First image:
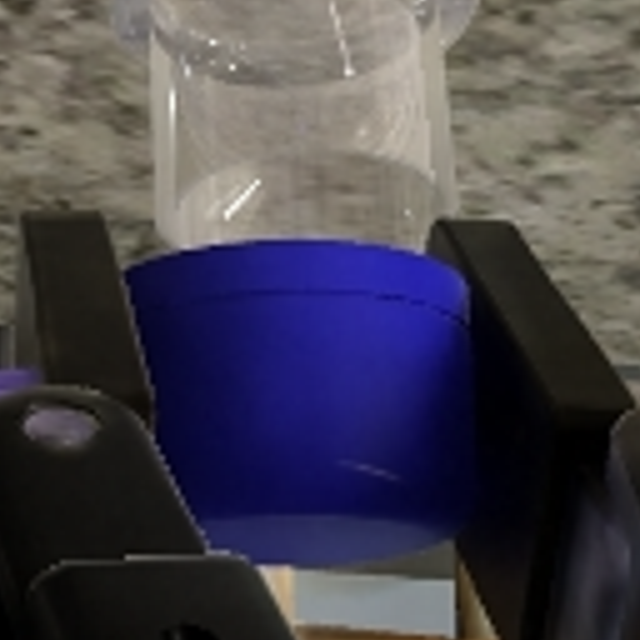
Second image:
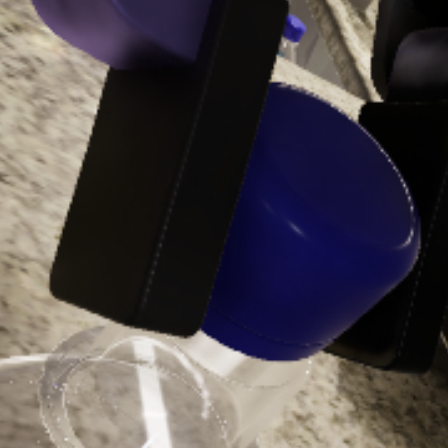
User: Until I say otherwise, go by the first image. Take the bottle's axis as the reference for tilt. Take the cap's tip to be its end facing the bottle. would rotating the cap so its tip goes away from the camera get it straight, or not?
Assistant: yes
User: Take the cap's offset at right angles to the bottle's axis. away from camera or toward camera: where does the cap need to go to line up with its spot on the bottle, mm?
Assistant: away from camera, 2.8 mm
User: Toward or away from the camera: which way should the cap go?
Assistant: Away from the camera
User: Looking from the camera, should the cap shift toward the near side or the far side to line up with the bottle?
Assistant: Far side
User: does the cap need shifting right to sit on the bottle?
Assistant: yes
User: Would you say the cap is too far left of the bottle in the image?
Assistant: Yes
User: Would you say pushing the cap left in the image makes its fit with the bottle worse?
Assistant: Yes
